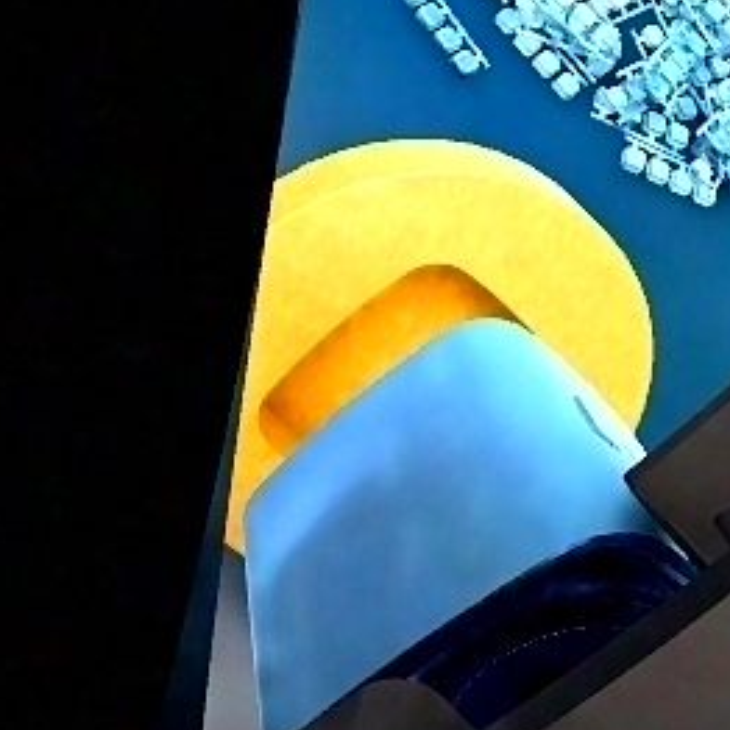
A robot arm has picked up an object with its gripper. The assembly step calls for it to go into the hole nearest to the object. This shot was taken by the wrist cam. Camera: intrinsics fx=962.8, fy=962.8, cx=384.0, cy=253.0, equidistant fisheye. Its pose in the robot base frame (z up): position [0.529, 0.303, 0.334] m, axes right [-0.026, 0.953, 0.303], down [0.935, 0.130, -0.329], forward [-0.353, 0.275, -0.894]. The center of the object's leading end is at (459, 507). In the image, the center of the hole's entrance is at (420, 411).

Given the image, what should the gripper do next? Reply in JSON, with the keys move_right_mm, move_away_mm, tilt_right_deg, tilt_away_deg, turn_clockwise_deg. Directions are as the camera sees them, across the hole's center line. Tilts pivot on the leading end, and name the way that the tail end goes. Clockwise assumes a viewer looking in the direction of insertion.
{"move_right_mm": 0.3, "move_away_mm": 27.5, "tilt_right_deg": 1, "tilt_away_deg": 2, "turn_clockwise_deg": 0}

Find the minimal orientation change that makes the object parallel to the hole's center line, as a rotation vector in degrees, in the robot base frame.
[-1, 1, 1]

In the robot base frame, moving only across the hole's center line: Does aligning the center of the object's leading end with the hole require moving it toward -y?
no
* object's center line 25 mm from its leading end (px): (490, 588)
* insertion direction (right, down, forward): [-0.20, -0.42, 0.89]
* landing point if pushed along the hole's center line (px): (388, 336)
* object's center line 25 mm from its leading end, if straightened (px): (494, 590)
